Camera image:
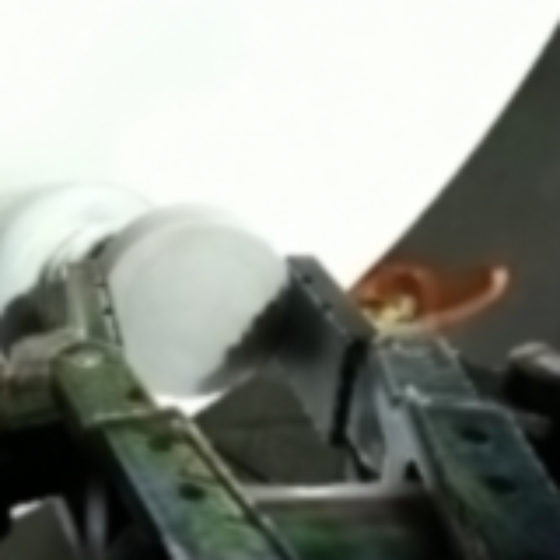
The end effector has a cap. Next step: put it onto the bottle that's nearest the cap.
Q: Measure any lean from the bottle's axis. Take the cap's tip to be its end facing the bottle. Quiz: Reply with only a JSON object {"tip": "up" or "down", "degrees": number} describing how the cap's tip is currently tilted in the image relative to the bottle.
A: {"tip": "up", "degrees": 21}
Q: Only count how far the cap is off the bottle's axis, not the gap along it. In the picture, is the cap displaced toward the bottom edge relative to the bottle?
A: No
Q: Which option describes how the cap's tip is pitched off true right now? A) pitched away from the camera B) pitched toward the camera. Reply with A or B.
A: A
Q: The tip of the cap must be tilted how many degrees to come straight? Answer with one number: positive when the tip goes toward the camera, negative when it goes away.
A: +10°
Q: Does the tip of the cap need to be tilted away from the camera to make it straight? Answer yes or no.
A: no
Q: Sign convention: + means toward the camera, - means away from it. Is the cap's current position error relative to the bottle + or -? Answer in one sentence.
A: The error is -.
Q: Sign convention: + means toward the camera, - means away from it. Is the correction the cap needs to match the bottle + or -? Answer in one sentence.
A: The correction is +.
